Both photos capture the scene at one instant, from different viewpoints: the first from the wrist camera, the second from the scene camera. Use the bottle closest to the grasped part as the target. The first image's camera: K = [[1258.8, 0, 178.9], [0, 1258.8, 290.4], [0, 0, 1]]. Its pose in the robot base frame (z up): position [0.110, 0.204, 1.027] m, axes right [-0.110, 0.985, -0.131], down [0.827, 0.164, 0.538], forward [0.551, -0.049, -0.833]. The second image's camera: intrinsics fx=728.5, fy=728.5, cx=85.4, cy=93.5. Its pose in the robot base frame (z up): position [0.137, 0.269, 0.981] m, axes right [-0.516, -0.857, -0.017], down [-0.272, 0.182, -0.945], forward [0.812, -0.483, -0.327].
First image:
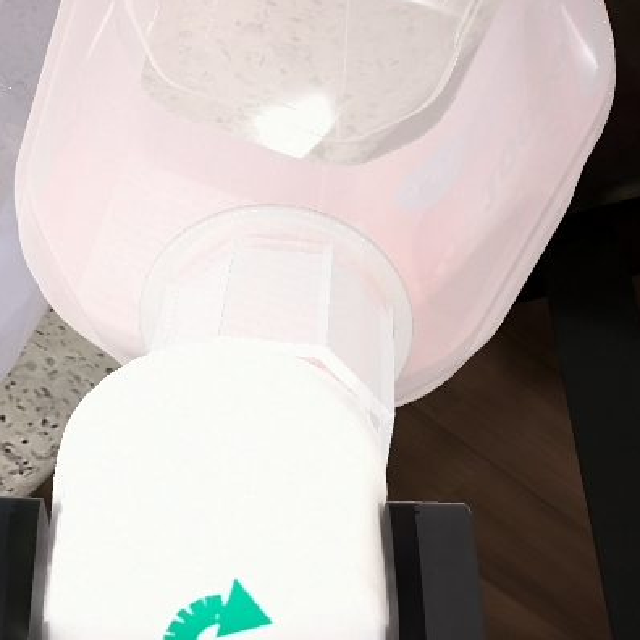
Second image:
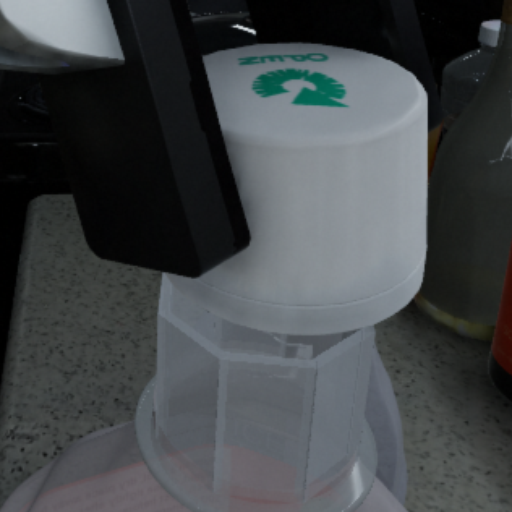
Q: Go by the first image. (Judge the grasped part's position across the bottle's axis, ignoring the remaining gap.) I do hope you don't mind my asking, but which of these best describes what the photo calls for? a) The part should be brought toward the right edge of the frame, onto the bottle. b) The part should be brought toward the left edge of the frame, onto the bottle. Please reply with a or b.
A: a
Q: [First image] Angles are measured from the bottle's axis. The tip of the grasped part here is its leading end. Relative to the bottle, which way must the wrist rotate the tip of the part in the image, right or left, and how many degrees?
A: Right, 6 degrees
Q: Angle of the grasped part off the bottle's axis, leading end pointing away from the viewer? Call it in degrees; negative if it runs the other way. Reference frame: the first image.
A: 1
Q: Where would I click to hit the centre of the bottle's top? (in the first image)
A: [262, 442]
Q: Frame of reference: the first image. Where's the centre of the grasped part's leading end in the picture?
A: [219, 474]
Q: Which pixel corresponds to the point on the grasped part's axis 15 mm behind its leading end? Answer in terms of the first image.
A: [219, 583]
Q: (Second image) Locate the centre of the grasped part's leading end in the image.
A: [284, 249]
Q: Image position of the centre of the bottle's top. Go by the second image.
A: [261, 297]
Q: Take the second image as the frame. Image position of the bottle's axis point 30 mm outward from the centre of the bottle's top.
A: [277, 75]
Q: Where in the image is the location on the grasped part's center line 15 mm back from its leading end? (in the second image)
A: [285, 146]
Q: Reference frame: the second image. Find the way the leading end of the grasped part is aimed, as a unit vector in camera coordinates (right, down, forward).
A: [0.10, 0.92, 0.39]
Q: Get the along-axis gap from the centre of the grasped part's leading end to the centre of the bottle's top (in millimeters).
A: 5.6
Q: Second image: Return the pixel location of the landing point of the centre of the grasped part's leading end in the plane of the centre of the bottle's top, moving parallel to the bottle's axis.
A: [281, 286]
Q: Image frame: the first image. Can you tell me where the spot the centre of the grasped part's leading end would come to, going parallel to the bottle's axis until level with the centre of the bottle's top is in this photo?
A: [225, 439]
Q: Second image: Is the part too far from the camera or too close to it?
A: Too far from the camera, by 3.1 mm.
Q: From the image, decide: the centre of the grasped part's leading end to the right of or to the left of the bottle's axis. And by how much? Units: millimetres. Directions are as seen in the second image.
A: 2.4 mm right
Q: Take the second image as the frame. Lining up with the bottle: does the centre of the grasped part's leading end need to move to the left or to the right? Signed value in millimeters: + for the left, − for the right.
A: 2.4
